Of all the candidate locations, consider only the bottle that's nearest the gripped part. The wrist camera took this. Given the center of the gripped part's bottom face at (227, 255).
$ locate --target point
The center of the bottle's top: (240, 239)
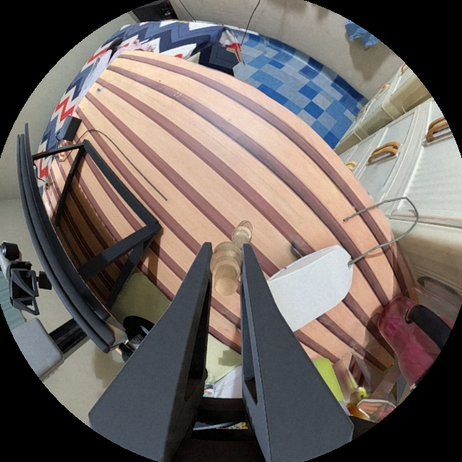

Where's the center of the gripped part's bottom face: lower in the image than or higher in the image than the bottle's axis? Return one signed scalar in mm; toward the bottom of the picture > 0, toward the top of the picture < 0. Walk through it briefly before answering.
Leading end at (227, 255), bottle at (240, 239)
Gap along the axis ≈ 25.5 mm
Pushed straight on, it lands at (234, 243)
Its miss has a component of 4.0 px toward the bottom of the picture
Scale that way ≈ 1.57 px/mm
Offset = 4.0 / 1.57 = 2.5 mm
Final answer: 2.5
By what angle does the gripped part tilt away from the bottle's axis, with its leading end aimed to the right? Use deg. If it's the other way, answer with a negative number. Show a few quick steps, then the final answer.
Leading end at (227, 255)
20 mm back along its center line: (226, 274)
If it were straight, that would be at (218, 270)
The difference has a component of 7.5 px to the right
At about 2.69 px/mm, that's 7.5 / 2.69 = 2.8 mm
Its back end leans asin(2.8 / 20) = 8° that way, so its leading end points to the left
Final answer: -8
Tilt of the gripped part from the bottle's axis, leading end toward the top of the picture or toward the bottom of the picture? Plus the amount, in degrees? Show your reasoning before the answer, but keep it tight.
Leading end at (227, 255)
20 mm back along its center line: (226, 274)
If it were straight, that would be at (218, 270)
The difference has a component of 3.5 px toward the bottom of the picture
At about 2.5 px/mm, that's 3.5 / 2.5 = 1.4 mm
Its back end leans asin(1.4 / 20) = 4° that way, so its leading end points toward the top of the picture
Final answer: 4 degrees up
